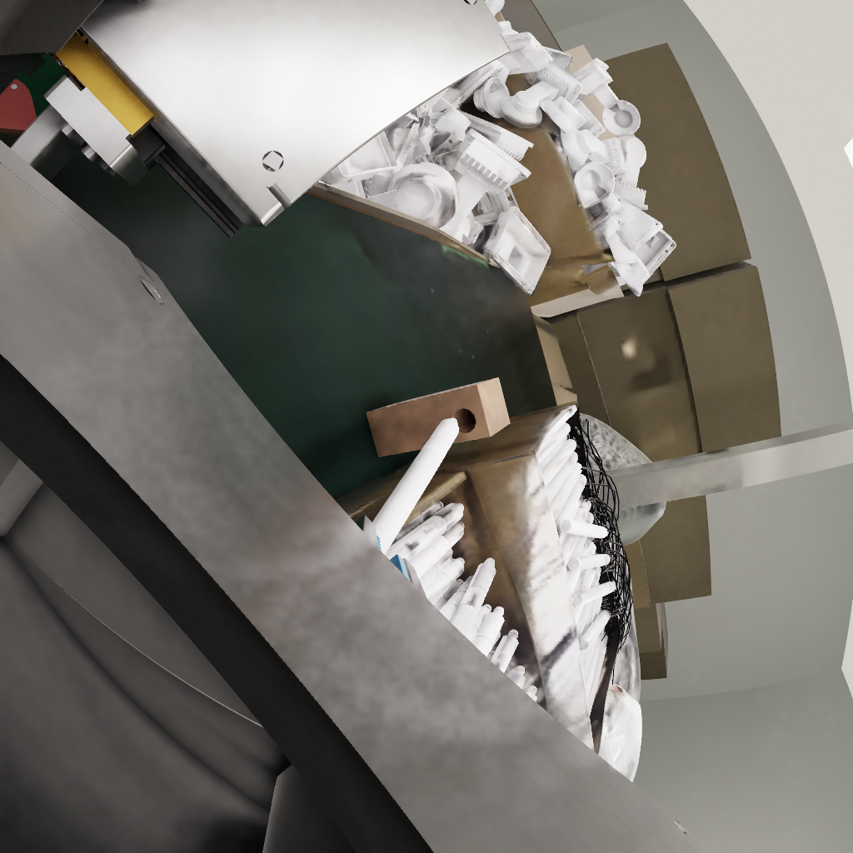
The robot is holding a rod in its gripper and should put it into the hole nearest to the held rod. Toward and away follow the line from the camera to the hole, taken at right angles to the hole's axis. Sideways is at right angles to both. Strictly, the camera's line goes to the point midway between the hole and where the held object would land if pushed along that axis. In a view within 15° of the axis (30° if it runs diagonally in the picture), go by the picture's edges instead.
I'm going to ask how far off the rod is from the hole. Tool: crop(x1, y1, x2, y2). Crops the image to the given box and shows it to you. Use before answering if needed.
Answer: crop(400, 370, 500, 470)
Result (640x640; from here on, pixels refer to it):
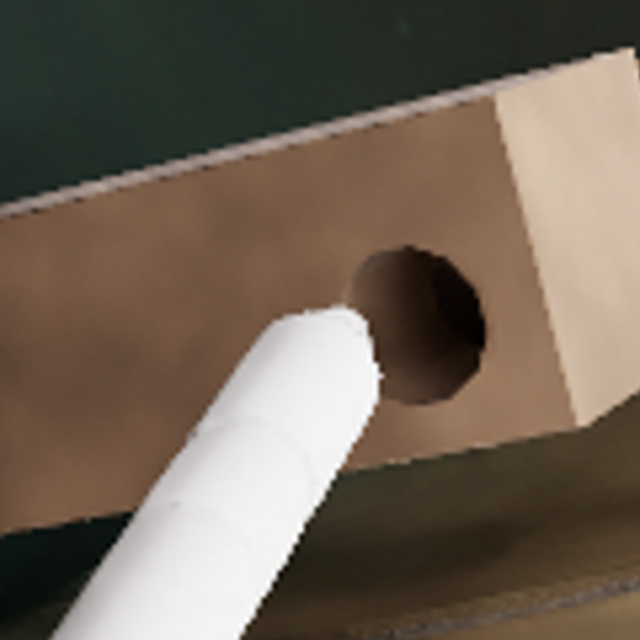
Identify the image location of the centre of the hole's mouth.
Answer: (411, 326)
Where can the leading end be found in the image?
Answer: (340, 333)
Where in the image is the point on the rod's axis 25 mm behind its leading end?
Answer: (257, 463)
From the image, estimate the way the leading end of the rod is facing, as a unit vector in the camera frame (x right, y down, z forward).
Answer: [0.32, -0.43, 0.85]
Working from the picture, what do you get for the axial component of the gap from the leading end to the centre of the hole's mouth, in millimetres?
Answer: 24
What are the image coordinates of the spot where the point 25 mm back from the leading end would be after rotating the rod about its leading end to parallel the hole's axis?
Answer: (212, 395)
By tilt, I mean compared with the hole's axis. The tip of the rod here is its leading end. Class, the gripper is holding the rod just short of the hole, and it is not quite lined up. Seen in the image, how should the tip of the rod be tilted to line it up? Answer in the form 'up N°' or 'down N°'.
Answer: down 15°
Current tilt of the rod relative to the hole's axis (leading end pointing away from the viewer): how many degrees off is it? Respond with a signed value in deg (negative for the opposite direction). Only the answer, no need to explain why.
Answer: 1
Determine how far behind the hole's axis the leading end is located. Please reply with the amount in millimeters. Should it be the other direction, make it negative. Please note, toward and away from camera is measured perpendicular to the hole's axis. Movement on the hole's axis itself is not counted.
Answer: -5
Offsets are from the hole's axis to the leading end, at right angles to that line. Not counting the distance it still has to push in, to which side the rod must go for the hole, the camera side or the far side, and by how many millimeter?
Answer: To the far side, 5 mm.
